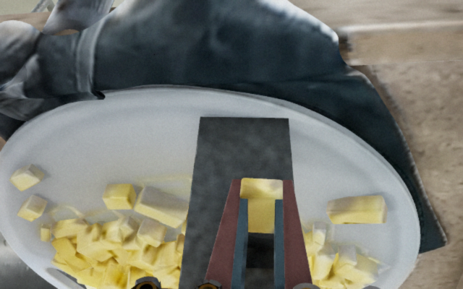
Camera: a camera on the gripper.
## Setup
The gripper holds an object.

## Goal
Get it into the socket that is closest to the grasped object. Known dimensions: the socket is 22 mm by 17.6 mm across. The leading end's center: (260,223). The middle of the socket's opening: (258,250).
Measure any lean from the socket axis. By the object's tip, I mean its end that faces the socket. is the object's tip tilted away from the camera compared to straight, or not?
no
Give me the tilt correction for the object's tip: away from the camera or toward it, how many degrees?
Away from the camera, 14°
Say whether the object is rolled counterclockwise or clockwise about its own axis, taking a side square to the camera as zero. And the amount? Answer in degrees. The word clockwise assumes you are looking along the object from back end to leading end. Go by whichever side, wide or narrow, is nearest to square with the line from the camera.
0°
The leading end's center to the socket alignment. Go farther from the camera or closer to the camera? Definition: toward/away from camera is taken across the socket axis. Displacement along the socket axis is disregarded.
Closer
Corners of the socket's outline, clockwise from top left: (233,232), (283,233), (285,268), (232,267)
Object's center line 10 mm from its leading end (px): (261,205)
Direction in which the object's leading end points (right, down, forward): [-0.01, 0.86, 0.51]
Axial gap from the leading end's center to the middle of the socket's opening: 6.3 mm
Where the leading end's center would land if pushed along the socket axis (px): (259,232)
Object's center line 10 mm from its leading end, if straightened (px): (260,209)
